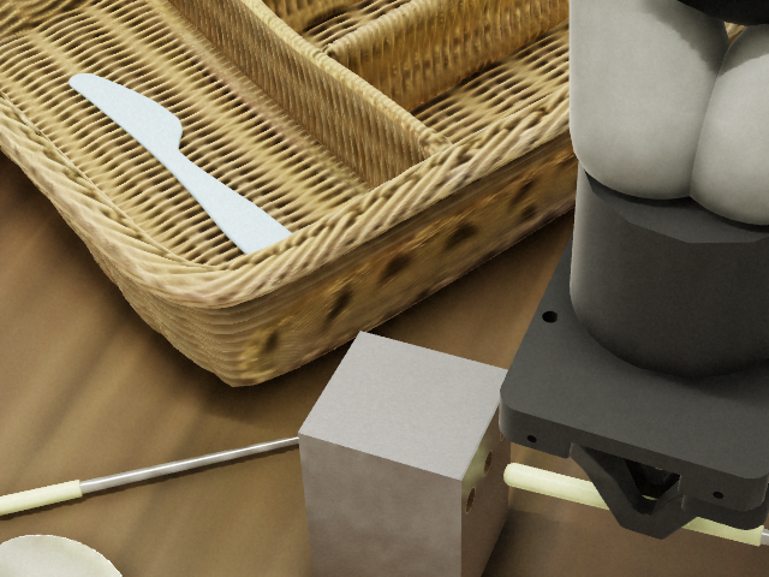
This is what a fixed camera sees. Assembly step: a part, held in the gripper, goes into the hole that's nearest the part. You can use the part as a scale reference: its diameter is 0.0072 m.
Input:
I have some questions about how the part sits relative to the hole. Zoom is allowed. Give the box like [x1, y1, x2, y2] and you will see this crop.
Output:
[440, 390, 600, 550]
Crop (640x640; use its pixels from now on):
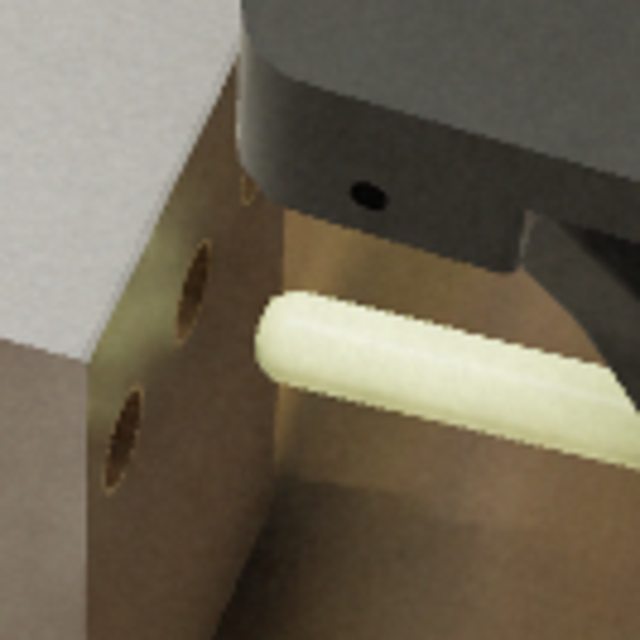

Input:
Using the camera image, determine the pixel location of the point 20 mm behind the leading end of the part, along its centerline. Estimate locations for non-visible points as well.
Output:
(508, 390)

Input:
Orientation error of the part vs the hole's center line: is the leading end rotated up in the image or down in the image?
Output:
Down

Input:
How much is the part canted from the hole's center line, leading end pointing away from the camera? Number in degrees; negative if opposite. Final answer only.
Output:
+3.1

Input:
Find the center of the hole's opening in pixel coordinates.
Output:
(193, 292)

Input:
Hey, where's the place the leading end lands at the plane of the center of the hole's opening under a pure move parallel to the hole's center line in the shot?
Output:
(185, 308)

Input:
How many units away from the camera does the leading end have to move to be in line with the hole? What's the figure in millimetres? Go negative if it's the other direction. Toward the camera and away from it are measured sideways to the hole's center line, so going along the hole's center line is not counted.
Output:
+1.2

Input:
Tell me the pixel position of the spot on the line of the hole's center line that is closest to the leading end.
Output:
(270, 314)

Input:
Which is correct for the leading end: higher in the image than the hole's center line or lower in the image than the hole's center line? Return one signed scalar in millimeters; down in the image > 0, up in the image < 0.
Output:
+1.4

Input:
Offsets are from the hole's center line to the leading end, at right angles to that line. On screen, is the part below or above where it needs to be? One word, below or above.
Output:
below
